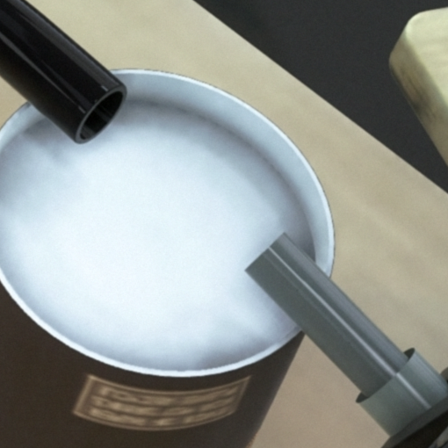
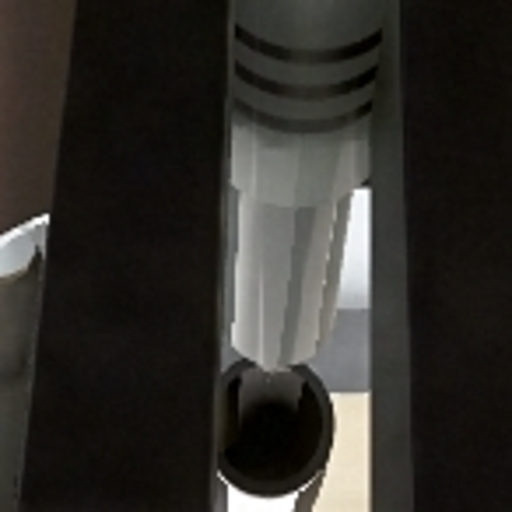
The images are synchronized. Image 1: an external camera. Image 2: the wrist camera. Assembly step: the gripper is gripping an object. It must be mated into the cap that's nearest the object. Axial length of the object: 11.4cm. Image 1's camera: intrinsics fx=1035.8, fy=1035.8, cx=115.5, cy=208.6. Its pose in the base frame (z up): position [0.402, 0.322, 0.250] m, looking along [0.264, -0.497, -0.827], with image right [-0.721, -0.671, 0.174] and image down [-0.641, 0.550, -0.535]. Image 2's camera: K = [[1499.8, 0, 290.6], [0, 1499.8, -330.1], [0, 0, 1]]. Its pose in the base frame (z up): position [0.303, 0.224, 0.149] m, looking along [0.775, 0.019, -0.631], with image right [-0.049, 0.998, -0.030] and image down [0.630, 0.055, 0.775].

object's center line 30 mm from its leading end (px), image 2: [296, 91]
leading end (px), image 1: [264, 251]
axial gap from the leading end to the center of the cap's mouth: 35.4 mm
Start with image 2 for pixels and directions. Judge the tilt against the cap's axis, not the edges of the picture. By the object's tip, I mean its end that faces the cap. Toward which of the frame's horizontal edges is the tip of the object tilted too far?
Toward the bottom edge
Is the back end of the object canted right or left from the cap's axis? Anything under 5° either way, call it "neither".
neither
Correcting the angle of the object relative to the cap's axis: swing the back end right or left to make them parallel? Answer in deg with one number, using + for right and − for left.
0
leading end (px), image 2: [277, 309]
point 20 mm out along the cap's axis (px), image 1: [189, 192]
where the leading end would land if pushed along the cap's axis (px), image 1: [104, 112]
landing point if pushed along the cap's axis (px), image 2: [261, 424]
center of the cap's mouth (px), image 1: [101, 115]
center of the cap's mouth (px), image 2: [268, 421]
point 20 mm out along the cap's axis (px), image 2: [277, 362]
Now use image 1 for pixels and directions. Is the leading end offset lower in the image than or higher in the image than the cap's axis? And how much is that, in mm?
higher, 0.7 mm
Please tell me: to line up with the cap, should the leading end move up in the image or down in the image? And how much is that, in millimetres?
down, 0.7 mm
